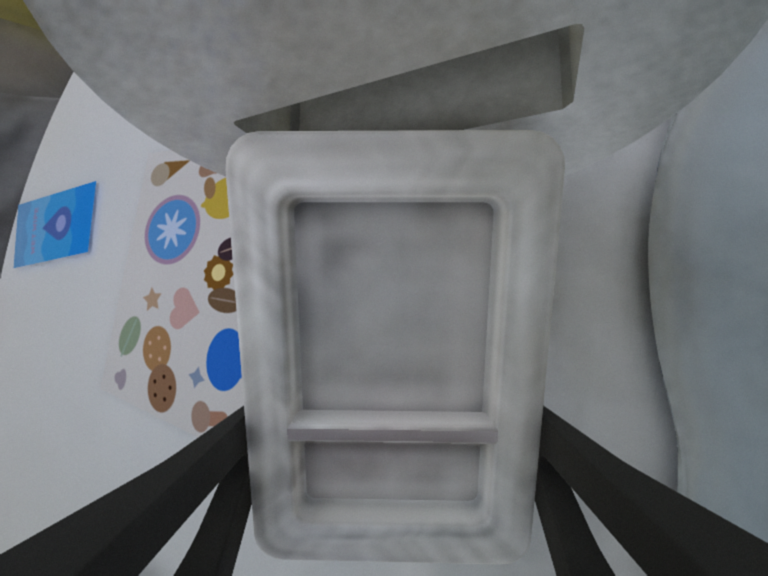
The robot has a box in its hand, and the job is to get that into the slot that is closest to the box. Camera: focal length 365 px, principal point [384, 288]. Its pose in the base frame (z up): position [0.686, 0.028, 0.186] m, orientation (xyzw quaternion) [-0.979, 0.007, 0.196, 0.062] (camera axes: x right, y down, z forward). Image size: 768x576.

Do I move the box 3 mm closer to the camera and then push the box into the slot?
No. Swing the box's back end 18° closer to the camera, pivoting on its leading end. Roll it 21° counterclockwise, as seen from its back end. Then make that move, and push it straight in.

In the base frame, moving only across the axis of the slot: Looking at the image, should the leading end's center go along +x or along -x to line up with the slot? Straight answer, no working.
+x

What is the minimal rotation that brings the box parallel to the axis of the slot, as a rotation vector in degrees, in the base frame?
[-17, 0, 7]

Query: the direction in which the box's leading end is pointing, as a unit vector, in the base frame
[0.11, 0.95, 0.29]
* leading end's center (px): [393, 139]
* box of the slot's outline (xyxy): [230, 21, 585, 165]
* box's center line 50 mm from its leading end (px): [392, 332]
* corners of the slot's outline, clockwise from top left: [230, 122], [585, 21], [572, 107], [292, 165]
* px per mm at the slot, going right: 4.1
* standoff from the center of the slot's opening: 5 mm
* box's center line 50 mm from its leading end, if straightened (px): [393, 342]
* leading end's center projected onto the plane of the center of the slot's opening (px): [393, 121]
